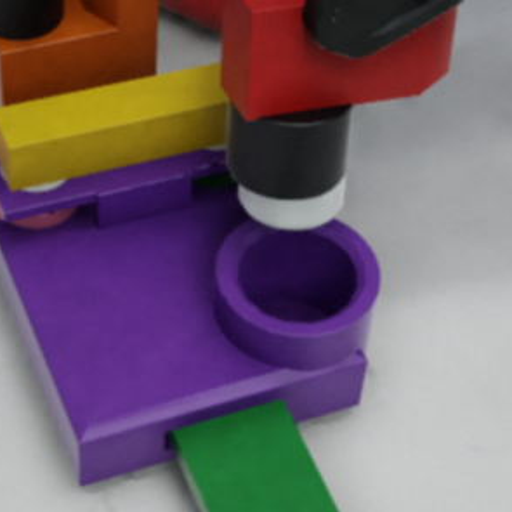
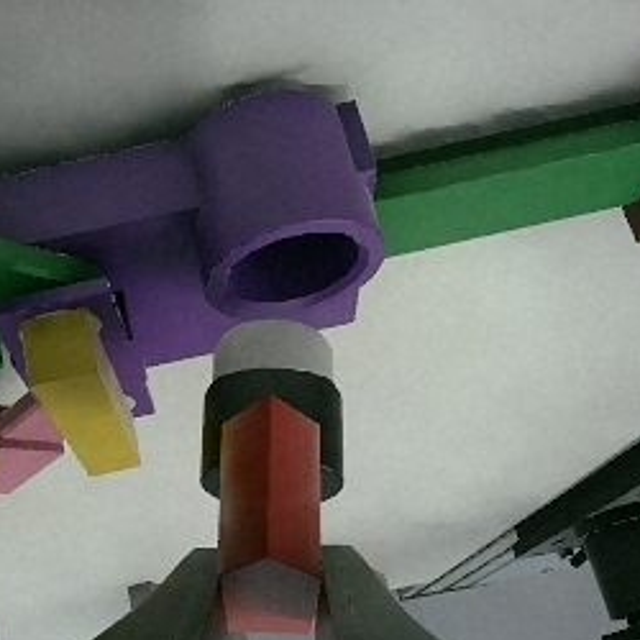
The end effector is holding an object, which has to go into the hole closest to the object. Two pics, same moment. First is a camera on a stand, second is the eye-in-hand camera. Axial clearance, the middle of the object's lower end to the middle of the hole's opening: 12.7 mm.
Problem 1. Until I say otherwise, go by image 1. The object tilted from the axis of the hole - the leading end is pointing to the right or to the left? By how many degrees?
Right, 2 degrees
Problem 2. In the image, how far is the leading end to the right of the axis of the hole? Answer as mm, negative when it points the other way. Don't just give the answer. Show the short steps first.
Leading end at [290, 204], hole at [298, 270]
Gap along the axis ≈ 12.7 mm
Pushed straight in, it lands at [285, 245]
Its miss has a component of 16.0 px to the left
Scale that way ≈ 4.87 px/mm
Offset = 16.0 / 4.87 = 3.3 mm
Final answer: -3.3
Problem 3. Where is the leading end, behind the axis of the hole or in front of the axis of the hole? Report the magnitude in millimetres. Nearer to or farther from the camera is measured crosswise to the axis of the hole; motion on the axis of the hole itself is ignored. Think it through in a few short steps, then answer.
Image 1: leading end at [290, 204], hole at [298, 270]
Image 2: leading end at [273, 345], hole at [295, 275]
Let g be the gap along the axis, d the offset away from image 1's camera, and s the offset to the right in image 1
s ≈ -3.3 mm
In image 1 it looks 12.9 mm out along the axis: 0.65 g + 0.76 d + 0.01 s = 12.9
In image 2 it looks 10.8 mm out along the axis: 0.88 g - 0.27 d - 0.38 s = 10.8
Solving: g = 12.7 mm, d = 6.1 mm
Final answer: Behind, 6.1 mm
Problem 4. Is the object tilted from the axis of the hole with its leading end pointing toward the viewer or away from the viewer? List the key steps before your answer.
Leading end at [290, 204]
30 mm back along its center line: [300, 72]
If it were straight, that would be at [303, 95]
The difference has a component of 26.6 px away from the viewer
At about 3.67 px/mm, that's 26.6 / 3.67 = 7.2 mm
Its tail end leans asin(7.2 / 30) = 14° that way, so its leading end points toward the viewer
Final answer: Toward
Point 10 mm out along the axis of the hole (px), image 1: [302, 238]
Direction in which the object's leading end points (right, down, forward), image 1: [-0.09, 0.79, 0.61]
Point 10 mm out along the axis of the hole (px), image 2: [308, 323]
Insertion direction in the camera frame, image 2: [-0.20, -0.91, 0.36]
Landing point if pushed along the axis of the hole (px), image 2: [257, 283]
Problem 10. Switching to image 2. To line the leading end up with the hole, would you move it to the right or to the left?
Right
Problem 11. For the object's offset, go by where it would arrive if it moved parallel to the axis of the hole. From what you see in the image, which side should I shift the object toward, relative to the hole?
The right
